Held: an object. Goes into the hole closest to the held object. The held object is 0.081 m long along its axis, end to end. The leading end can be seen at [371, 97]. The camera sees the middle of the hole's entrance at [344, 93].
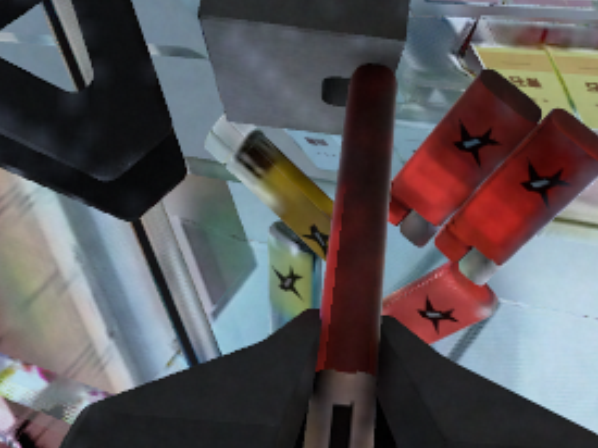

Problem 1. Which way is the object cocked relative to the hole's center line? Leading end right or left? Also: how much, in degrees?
0°
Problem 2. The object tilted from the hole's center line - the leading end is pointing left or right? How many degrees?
0°
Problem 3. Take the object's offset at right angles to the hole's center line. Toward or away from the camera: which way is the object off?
Toward the camera
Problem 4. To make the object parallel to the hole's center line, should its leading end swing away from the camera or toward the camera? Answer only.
toward
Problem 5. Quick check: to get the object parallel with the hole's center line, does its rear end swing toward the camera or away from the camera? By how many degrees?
away, 25°
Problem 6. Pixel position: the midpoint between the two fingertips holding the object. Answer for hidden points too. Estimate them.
[345, 348]
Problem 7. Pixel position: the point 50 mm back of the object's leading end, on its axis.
[349, 318]
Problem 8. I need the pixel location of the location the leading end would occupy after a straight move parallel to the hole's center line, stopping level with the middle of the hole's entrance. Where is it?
[374, 74]
